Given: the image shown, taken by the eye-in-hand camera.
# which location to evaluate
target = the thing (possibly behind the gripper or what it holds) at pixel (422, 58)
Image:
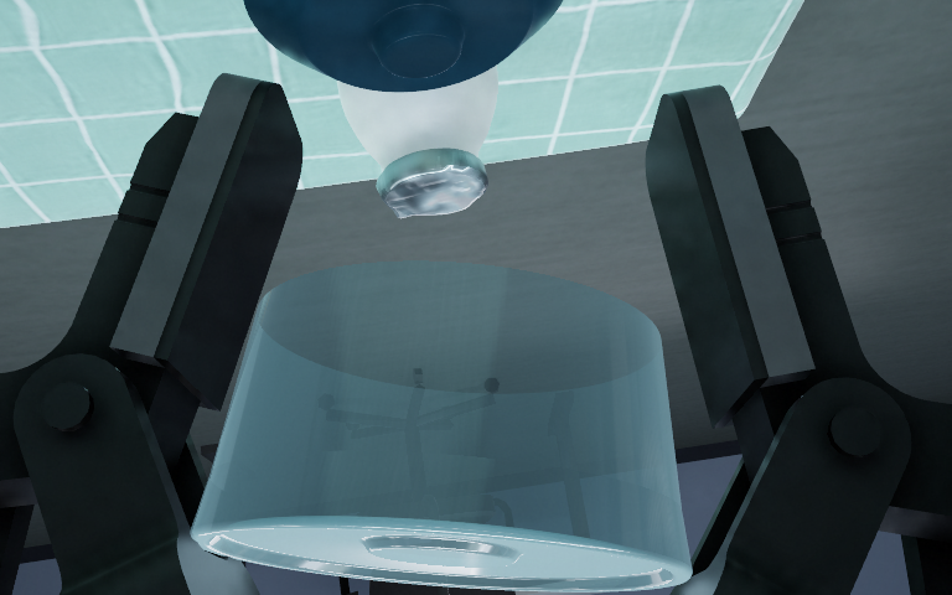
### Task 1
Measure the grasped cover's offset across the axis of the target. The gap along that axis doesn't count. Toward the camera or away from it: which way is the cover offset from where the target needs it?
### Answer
Away
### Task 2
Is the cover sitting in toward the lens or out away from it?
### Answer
out
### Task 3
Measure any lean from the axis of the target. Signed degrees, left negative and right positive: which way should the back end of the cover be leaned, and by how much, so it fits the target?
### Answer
+12.3°
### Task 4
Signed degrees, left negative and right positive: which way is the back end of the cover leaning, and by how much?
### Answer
-12.3°
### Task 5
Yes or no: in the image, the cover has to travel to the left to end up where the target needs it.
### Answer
No
